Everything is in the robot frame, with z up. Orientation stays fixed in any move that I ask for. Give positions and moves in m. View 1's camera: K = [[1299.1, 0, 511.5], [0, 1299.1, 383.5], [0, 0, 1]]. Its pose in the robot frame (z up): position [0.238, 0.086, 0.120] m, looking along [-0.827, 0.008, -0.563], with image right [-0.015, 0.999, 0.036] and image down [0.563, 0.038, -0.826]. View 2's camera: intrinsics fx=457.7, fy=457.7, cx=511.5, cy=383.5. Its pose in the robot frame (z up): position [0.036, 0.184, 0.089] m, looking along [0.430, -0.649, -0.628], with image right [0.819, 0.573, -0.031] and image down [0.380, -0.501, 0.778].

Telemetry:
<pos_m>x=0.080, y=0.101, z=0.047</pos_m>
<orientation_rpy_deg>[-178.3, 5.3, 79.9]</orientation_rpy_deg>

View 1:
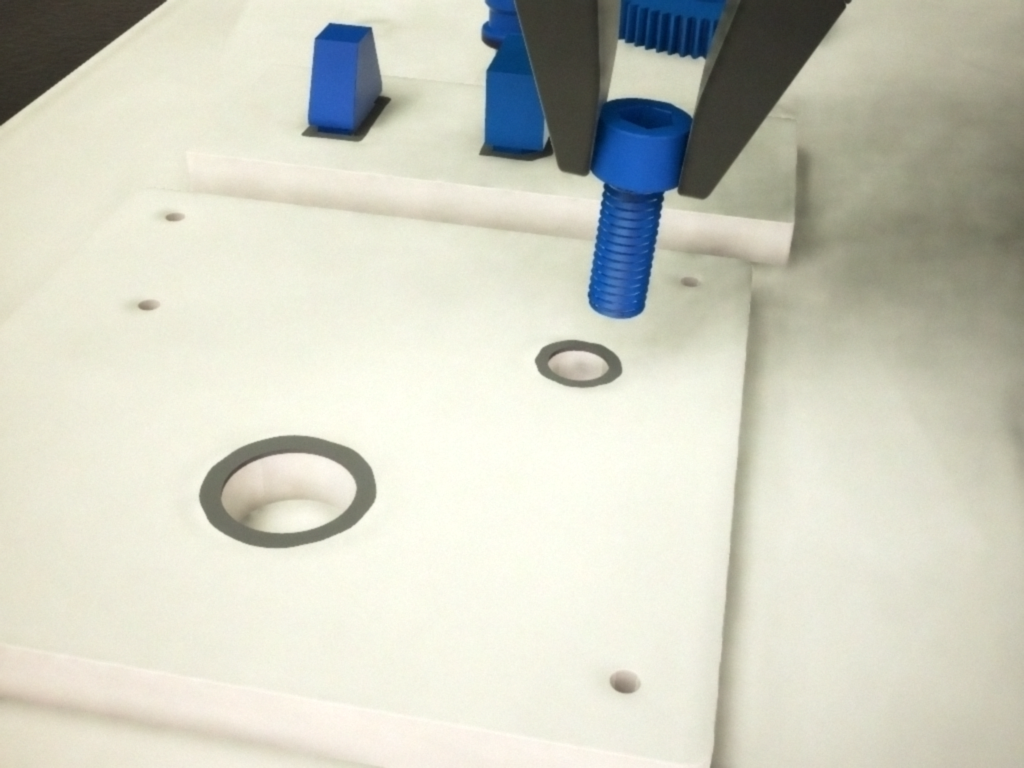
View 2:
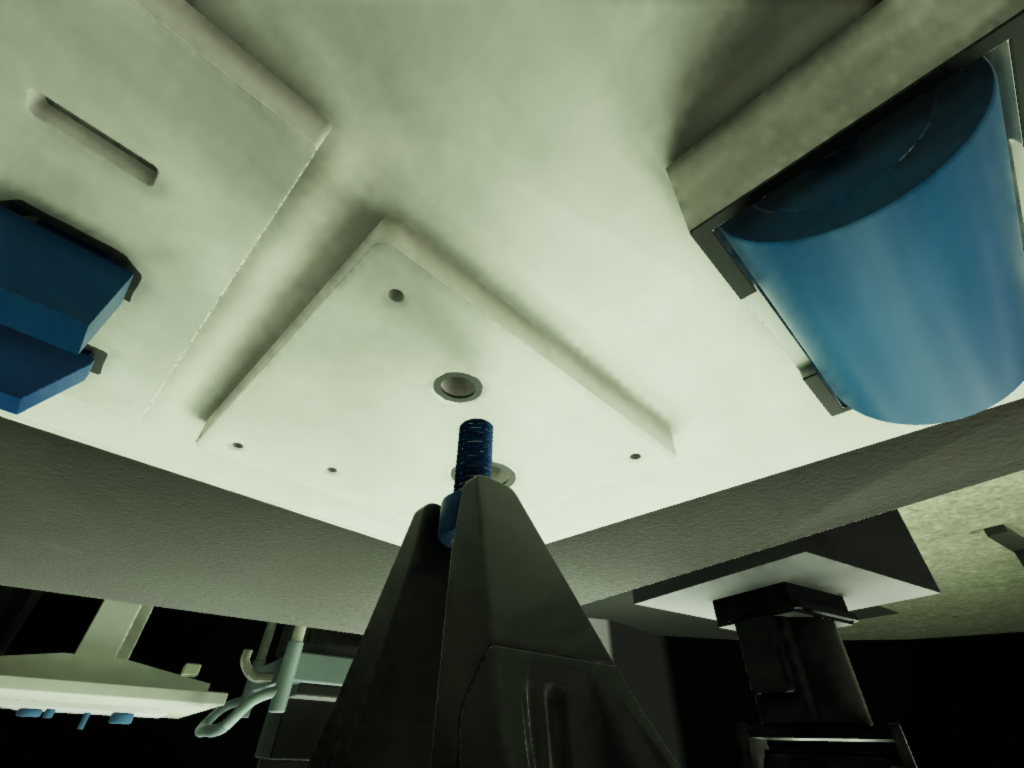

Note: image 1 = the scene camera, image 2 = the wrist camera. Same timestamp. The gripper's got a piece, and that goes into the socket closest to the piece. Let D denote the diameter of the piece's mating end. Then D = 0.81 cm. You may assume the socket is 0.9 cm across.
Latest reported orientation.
[-178.3, 5.3, 79.9]
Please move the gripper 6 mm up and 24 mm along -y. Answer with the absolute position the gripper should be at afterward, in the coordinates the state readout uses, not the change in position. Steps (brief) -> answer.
Now at x=0.080, y=0.101, z=0.047
Move by x=0.000, y=-0.024, z=0.006
x: 0.080 + 0.000 = 0.080
y: 0.101 - 0.024 = 0.077
z: 0.047 + 0.006 = 0.053
So: x=0.080, y=0.077, z=0.053
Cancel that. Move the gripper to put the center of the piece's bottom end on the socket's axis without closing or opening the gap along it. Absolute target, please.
x=0.076, y=0.097, z=0.047
